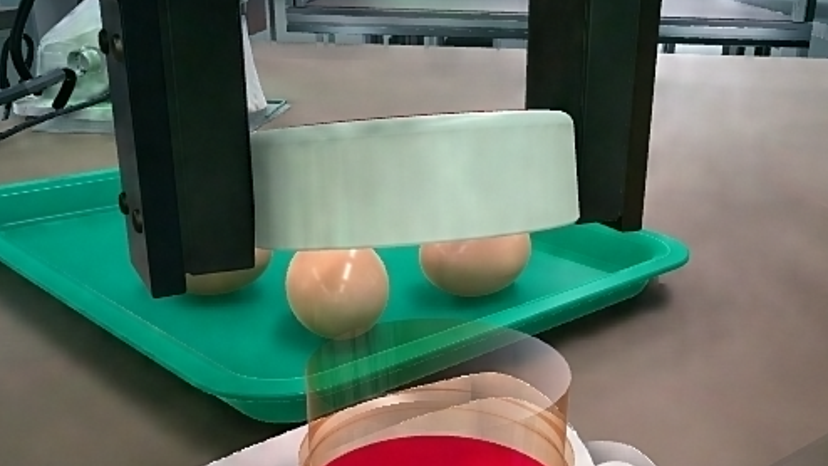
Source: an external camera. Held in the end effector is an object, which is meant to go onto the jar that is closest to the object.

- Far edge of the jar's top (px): [437, 316]
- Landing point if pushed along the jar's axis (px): [416, 362]
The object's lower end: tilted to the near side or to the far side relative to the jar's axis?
Near side
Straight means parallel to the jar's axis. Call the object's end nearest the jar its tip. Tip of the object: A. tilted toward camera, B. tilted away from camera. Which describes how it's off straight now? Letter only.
A
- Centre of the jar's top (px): [438, 366]
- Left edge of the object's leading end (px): [252, 243]
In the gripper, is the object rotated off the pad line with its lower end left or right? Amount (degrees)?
0°
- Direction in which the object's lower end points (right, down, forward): [0.07, 0.97, 0.21]
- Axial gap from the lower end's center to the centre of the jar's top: 24.6 mm
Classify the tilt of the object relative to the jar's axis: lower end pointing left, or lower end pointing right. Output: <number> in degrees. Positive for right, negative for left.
5
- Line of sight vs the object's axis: 86°
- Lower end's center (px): [416, 230]
